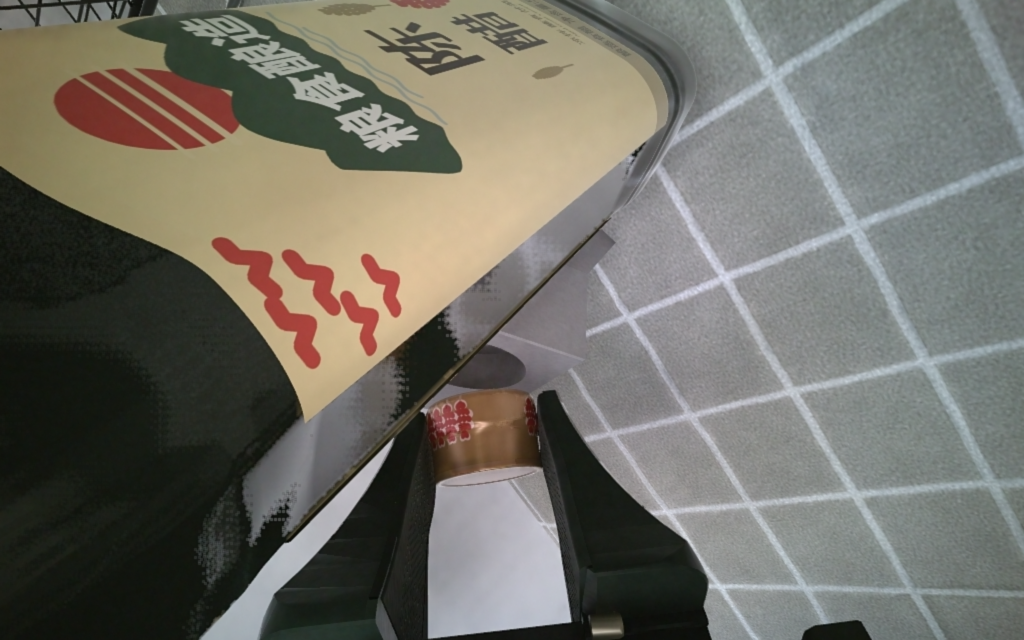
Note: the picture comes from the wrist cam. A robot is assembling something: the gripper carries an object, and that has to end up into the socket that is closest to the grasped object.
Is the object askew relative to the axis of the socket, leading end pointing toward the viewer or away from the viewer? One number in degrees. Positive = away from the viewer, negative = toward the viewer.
-5
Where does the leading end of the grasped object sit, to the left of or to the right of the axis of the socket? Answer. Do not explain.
Right
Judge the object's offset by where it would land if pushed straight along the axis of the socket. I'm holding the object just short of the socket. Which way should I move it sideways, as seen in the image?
Left.
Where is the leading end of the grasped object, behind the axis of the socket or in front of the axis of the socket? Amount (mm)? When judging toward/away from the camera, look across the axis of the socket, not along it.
4.4 mm behind
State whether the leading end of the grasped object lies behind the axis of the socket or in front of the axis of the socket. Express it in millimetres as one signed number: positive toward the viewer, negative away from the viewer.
-4.4
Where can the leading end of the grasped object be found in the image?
(480, 404)
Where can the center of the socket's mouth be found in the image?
(469, 367)
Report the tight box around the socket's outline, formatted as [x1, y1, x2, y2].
[413, 340, 526, 389]
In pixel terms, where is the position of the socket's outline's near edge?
(472, 341)
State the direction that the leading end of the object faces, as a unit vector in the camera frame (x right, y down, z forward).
[-0.15, -0.91, 0.39]
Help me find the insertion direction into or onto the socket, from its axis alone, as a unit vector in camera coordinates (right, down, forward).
[0.09, -0.86, 0.50]
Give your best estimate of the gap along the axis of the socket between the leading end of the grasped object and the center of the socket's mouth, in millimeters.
10.1
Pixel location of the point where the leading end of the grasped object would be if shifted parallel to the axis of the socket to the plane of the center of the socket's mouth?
(483, 374)
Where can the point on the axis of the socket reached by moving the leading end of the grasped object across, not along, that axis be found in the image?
(465, 397)
